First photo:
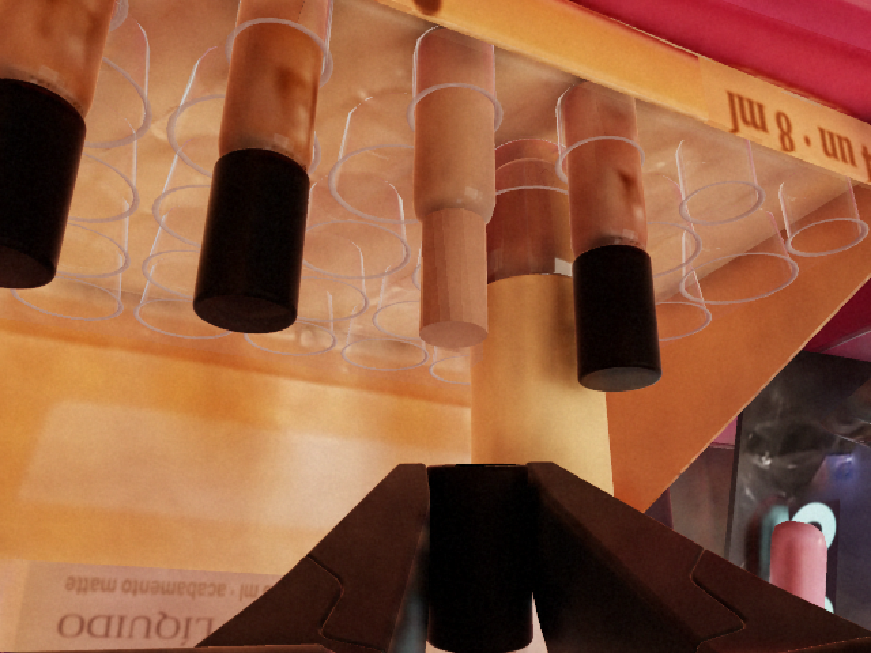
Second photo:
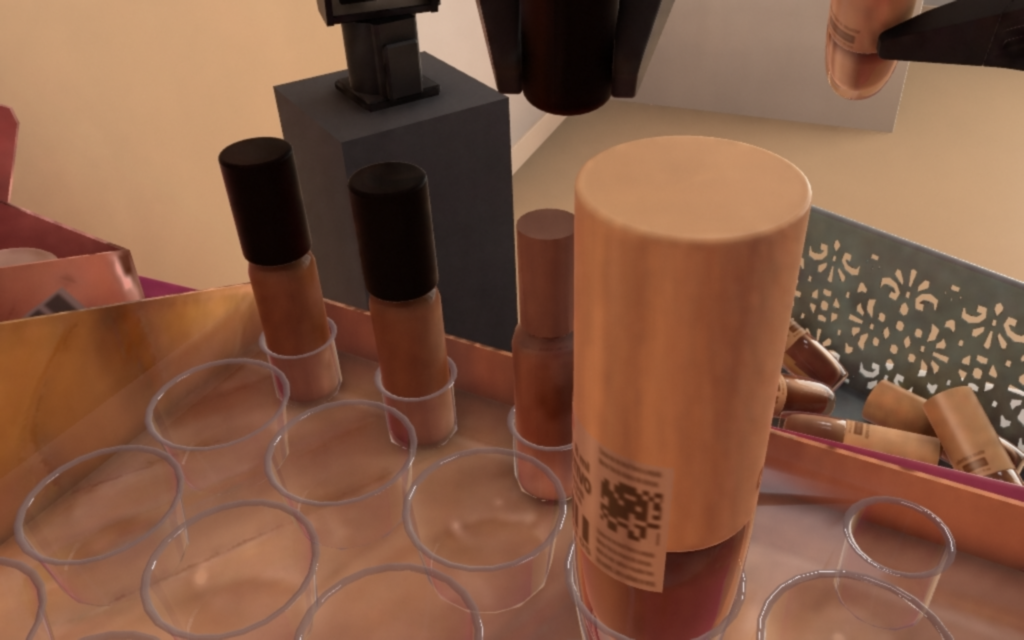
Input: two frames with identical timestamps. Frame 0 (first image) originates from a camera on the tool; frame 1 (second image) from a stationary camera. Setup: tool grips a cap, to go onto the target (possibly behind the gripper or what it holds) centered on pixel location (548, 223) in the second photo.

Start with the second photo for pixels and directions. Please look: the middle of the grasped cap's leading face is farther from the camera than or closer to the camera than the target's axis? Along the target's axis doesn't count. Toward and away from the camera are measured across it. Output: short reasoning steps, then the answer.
The second photo: leading end at (567, 89), target at (548, 223)
The first photo: leading end at (476, 464), target at (453, 335)
Let g be the gap along the axis, d the offset away from the second photo's camera, and s the offset to the right in the second photo
s ≈ 3.4 mm
In the second photo it looks 21.4 mm out along the axis: 0.87 g + 0.49 d - 0.01 s = 21.4
In the first photo it looks 18.5 mm out along the axis: 0.92 g - 0.39 d = 18.5
Solving: g = 22.1 mm, d = 4.6 mm
Answer: Farther
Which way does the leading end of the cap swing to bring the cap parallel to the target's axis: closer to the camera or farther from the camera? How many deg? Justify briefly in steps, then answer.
If it were straight, the cap would be seen about 69° from end-on
It's seen about 55° from end-on
Its tail end leans 69 - 55 = 14° closer to the camera, so its leading end points farther from the camera
Answer: Closer, 14°
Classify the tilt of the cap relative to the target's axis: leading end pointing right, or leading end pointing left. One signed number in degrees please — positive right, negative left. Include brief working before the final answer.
Leading end at (567, 89)
10 mm back along its center line: (568, 34)
If it were straight, that would be at (567, 27)
The difference has a component of 1.1 px right
At about 6.52 px/mm, that's 1.1 / 6.52 = 0.2 mm
Its tail end leans asin(0.2 / 10) = 1° that way, so its leading end points left
Answer: -1
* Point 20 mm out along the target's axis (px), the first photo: (452, 458)
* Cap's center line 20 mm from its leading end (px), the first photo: (479, 612)
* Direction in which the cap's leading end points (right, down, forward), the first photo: [-0.01, -0.99, 0.16]
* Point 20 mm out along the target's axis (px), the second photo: (546, 112)
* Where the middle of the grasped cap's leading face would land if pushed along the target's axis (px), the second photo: (567, 210)
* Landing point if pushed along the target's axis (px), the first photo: (475, 323)
